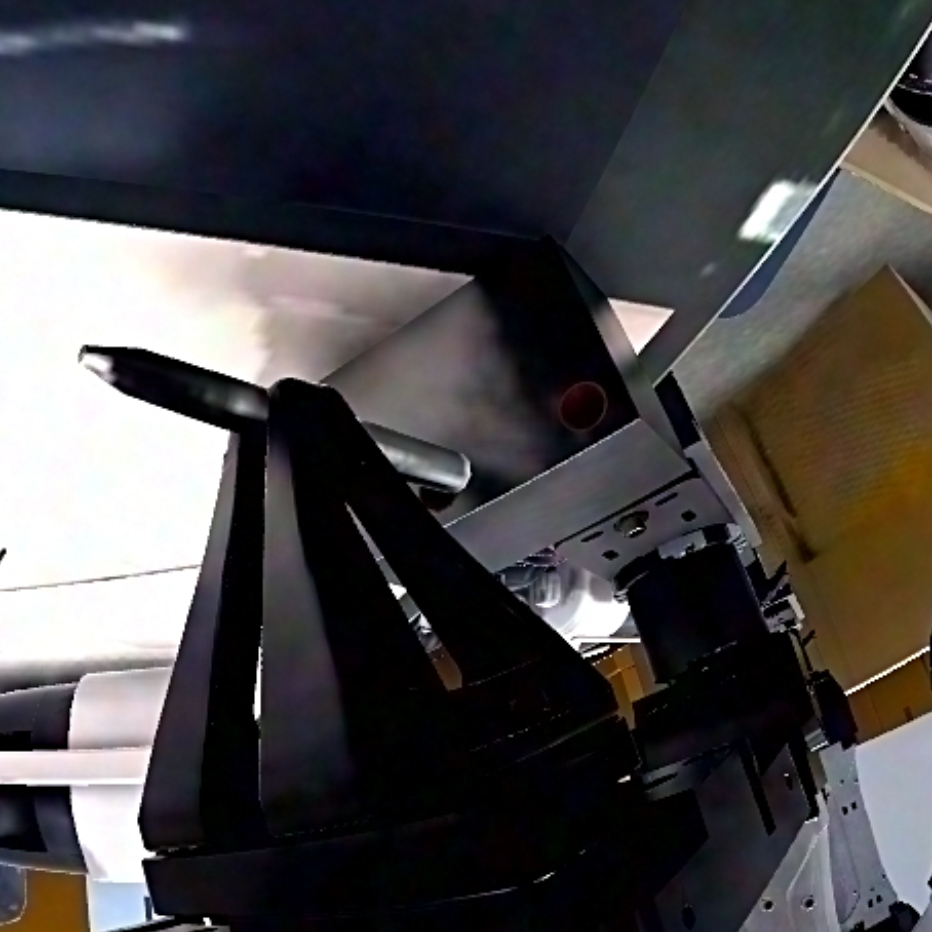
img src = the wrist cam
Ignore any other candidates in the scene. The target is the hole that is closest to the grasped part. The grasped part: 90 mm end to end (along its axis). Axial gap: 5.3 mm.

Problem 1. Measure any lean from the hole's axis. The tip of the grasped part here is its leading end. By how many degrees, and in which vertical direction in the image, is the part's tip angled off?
6.7° up
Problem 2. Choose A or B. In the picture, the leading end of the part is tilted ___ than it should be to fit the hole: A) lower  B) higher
B
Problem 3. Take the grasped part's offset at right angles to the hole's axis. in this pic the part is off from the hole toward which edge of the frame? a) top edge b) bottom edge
a
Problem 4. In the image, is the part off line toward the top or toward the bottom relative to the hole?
Toward the top
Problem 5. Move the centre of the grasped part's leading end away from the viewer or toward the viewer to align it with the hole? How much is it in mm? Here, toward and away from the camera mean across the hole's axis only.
away, 5.8 mm
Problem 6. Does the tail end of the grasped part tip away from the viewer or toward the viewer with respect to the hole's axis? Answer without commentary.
away
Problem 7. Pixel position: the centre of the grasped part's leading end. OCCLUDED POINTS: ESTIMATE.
(454, 473)
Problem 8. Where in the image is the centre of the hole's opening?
(438, 488)
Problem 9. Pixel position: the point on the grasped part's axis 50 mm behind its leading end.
(282, 420)
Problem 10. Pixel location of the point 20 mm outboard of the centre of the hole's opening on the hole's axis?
(388, 464)
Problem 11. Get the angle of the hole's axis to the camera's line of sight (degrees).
36.6°
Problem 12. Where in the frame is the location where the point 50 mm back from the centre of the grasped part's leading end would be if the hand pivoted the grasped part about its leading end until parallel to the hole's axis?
(306, 396)
